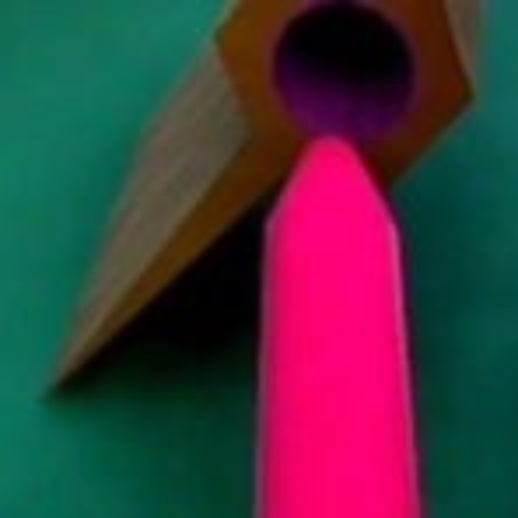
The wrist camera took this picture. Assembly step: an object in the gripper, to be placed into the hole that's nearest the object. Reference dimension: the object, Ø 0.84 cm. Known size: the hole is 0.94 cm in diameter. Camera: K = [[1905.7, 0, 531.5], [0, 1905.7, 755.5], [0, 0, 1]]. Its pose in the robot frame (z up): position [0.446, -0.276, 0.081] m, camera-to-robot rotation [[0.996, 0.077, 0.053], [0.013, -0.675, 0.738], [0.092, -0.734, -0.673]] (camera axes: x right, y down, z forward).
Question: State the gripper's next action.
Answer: Swing the object's tail end 5° to the left and 3° further from the camera, pivoting on its leading end. Shift the object 5.8 mm nearer to the camera. Then push it straight in.
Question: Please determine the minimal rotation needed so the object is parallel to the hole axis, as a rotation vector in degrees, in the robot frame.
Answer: [2, 0, -6]
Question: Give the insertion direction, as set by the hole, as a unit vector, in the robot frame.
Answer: [0.00, 1.00, 0.00]
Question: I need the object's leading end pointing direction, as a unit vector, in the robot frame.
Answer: [-0.10, 0.99, -0.03]
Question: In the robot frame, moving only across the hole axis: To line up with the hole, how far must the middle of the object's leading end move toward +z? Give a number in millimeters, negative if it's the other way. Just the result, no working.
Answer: 5.8
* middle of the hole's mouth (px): [343, 71]
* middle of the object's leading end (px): [329, 165]
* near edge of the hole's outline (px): [358, 3]
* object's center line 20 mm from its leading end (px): [332, 307]
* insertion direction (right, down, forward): [0.01, -0.67, 0.74]
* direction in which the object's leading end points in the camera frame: [-0.09, -0.66, 0.75]
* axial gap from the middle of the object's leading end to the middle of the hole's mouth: 1.7 mm
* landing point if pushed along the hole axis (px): [331, 153]
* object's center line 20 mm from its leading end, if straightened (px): [298, 314]
